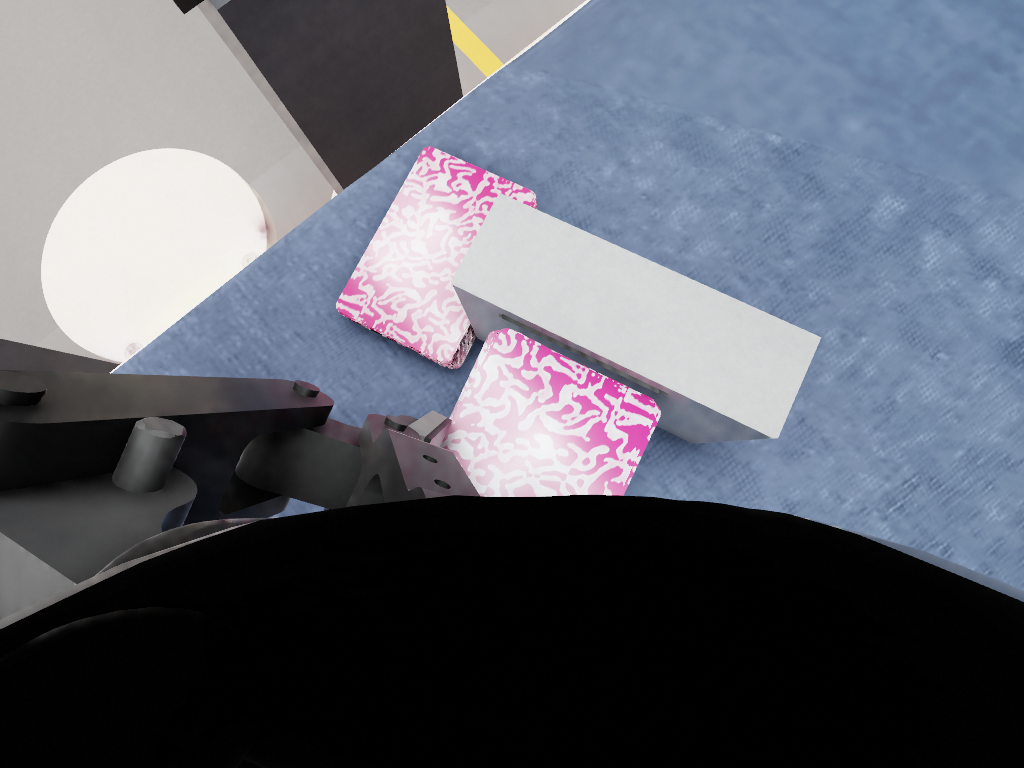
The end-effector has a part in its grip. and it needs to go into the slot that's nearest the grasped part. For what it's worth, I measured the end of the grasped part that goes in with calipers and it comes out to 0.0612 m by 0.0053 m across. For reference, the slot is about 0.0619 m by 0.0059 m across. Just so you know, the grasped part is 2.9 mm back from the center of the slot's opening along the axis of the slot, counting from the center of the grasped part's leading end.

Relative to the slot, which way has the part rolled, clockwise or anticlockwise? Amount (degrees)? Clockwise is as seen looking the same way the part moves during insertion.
7° clockwise
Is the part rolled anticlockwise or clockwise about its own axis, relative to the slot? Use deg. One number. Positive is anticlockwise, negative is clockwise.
-7
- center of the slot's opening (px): (581, 354)
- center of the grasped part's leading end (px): (578, 363)
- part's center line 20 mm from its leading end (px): (553, 418)
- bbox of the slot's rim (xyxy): [497, 314, 671, 396]
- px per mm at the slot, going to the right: 3.1
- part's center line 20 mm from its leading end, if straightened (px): (551, 417)
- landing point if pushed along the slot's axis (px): (582, 355)
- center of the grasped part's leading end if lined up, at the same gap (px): (577, 362)
